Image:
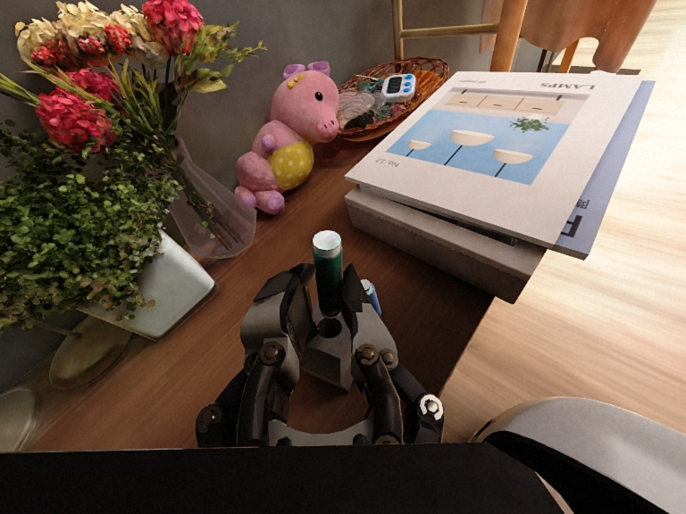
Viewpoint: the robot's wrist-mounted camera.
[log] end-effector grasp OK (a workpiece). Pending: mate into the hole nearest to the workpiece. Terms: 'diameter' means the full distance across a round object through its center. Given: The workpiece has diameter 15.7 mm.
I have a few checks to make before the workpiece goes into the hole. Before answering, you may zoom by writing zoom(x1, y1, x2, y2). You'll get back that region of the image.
zoom(250, 210, 390, 350)
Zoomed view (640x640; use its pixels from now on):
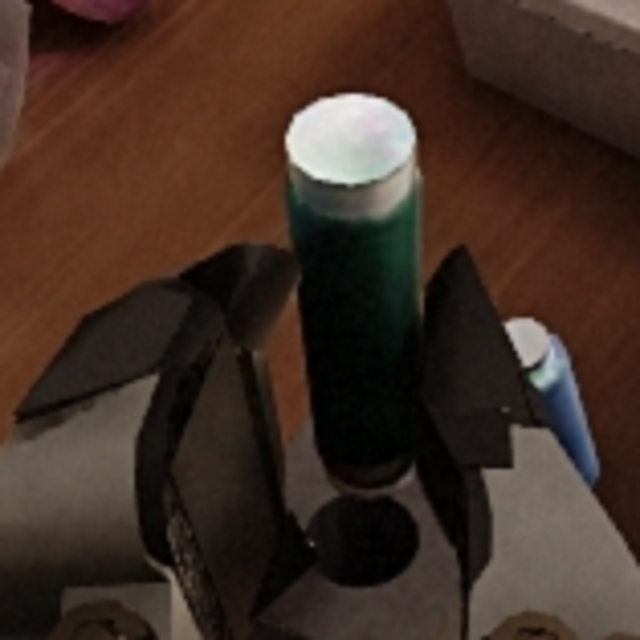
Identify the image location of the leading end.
[369, 459]
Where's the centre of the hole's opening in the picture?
[361, 538]
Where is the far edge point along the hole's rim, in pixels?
[359, 491]
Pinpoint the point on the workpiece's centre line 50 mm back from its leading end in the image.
[356, 241]
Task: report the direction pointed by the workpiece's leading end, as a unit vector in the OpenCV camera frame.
[0.00, 0.68, 0.74]
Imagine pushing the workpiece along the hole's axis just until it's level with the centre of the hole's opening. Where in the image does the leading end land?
[374, 565]
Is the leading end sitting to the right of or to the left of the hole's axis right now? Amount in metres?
Right, 0.002 m
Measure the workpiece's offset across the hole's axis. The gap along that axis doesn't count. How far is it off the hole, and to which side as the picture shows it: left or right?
2 mm to the right
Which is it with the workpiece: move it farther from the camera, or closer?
Move it farther from the camera, 6 mm.
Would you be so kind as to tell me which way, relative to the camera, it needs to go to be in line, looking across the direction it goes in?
Away from the camera
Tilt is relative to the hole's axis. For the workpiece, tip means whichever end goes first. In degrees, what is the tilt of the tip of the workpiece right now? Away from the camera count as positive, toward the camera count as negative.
+8°
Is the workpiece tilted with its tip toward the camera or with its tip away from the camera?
It's tilted 8° with its tip away from the camera.
